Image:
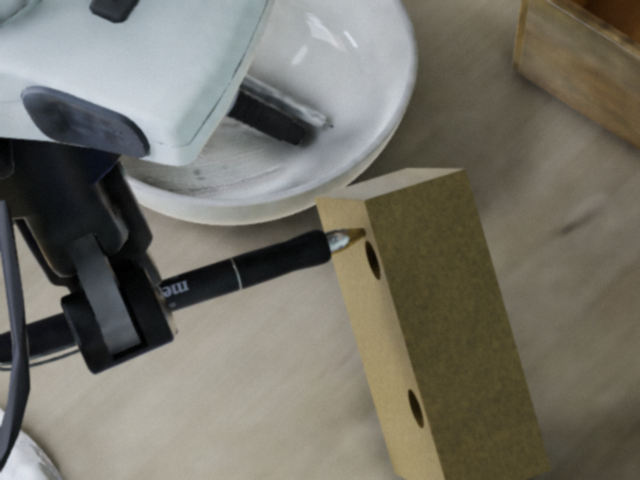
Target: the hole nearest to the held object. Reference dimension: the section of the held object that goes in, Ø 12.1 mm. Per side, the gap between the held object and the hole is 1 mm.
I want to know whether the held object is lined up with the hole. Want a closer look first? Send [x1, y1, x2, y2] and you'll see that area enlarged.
[230, 170, 400, 340]
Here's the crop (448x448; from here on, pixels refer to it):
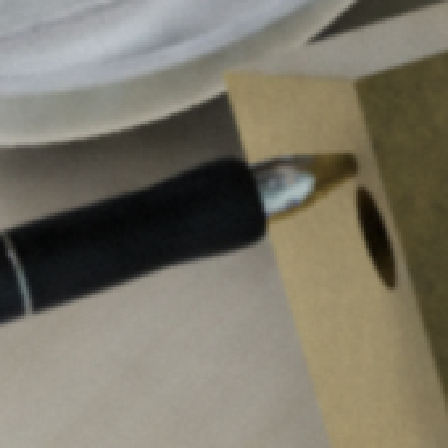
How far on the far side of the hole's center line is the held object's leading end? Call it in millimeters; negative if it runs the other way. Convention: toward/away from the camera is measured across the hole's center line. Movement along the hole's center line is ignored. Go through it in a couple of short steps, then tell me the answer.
Leading end at (355, 163), hole at (376, 237)
Gap along the axis ≈ 0.2 mm
Pushed straight in, it lands at (356, 162)
Its miss has a component of 3.9 px to the near side
Scale that way ≈ 1.73 px/mm
Offset = 3.9 / 1.73 = 2.3 mm
Answer: -2.3
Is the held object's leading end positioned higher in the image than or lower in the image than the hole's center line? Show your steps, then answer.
Leading end at (355, 163), hole at (376, 237)
Gap along the axis ≈ 0.2 mm
Pushed straight in, it lands at (356, 162)
Its miss has a component of 77.6 px toward the top of the picture
Scale that way ≈ 7.8 px/mm
Offset = 77.6 / 7.8 = 9.9 mm
Answer: Higher
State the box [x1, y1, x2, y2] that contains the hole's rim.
[356, 185, 396, 290]
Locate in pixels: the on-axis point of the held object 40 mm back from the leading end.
(61, 258)
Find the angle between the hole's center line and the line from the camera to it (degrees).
77°
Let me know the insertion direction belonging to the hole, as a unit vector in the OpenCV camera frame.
[0.93, -0.29, 0.20]
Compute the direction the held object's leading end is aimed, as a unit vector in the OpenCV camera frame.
[0.93, -0.30, 0.19]
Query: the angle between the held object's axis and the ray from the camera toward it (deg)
78°
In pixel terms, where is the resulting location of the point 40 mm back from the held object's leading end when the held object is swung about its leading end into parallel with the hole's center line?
(61, 255)
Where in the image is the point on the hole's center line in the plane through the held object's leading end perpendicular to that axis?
(375, 238)
